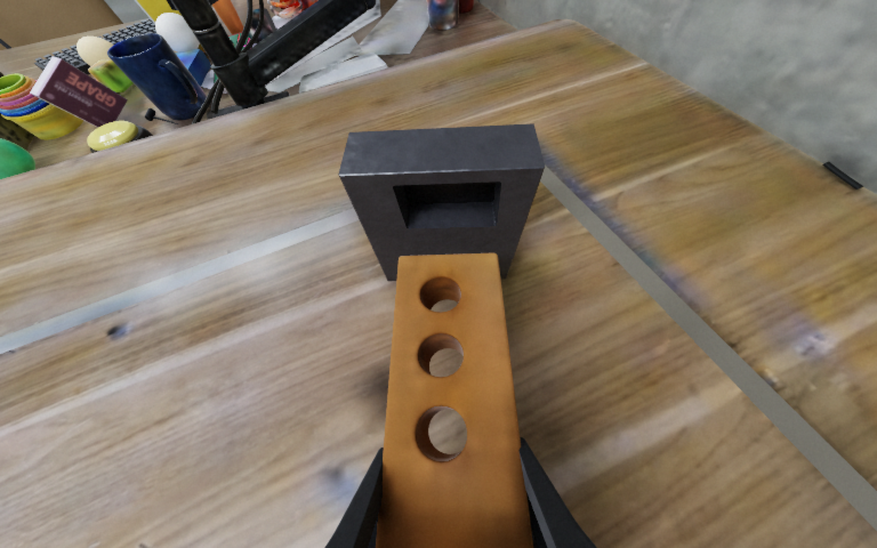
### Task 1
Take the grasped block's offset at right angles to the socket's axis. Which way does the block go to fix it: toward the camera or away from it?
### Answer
Toward the camera, 13 mm.
